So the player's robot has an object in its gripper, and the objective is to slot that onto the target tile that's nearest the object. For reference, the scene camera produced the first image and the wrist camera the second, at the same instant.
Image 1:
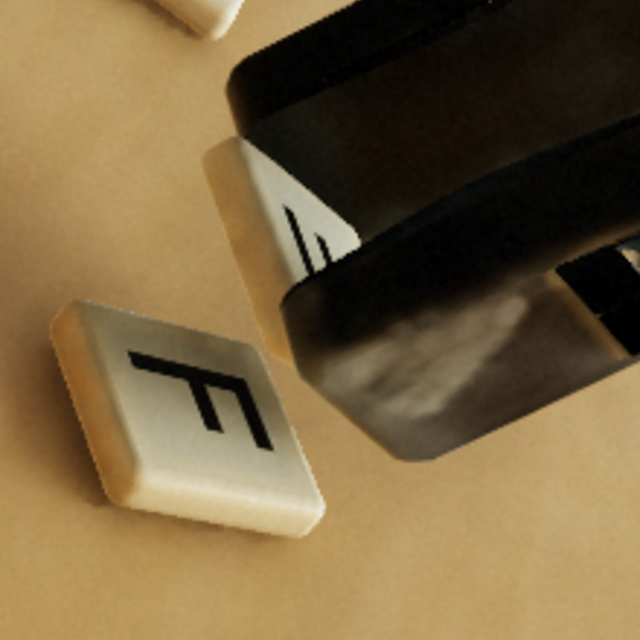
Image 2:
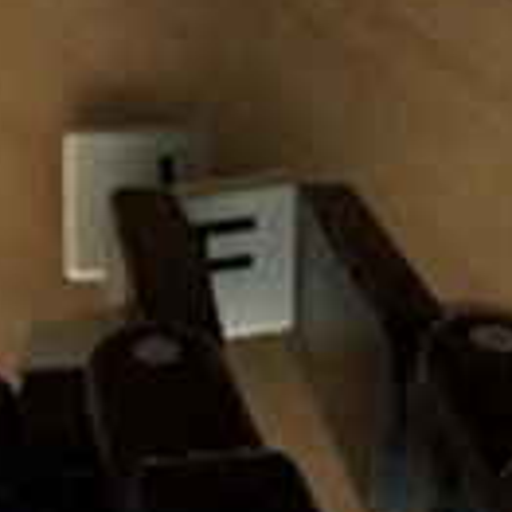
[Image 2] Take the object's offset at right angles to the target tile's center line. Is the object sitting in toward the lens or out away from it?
out
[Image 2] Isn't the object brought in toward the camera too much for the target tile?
No
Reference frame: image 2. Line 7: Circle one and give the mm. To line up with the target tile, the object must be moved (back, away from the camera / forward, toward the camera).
Forward, toward the camera, 7 mm
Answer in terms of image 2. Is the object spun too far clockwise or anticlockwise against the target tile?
anticlockwise
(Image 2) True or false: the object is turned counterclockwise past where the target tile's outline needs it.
True
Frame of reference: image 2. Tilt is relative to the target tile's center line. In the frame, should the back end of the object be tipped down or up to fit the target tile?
up
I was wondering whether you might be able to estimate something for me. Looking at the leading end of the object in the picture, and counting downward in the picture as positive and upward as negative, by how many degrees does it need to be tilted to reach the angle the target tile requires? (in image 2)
+20°
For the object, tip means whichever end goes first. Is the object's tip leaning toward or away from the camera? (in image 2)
It's leaning away from the camera.
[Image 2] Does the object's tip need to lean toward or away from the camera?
It needs to lean toward the camera.
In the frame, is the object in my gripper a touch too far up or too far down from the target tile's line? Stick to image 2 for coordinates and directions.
down
